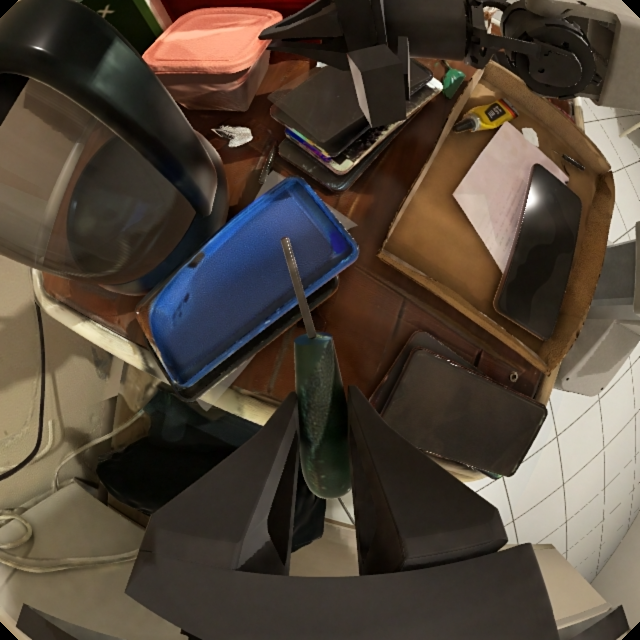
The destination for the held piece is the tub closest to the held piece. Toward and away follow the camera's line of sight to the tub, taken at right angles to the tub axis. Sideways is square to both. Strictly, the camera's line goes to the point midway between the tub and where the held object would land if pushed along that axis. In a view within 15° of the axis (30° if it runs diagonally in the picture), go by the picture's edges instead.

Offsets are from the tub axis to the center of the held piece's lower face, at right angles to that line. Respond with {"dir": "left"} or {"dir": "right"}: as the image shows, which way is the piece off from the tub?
{"dir": "right"}
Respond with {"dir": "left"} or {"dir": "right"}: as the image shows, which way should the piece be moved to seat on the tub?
{"dir": "left"}
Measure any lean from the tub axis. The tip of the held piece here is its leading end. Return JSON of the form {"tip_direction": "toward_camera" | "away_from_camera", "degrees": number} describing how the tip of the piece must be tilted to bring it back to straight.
{"tip_direction": "away_from_camera", "degrees": 2.9}
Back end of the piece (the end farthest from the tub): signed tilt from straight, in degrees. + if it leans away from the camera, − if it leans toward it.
2.9°
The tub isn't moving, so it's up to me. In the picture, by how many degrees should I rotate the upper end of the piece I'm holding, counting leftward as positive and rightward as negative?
7.8°
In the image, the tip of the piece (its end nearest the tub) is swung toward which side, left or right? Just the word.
left
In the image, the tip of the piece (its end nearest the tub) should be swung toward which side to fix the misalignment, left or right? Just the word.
right
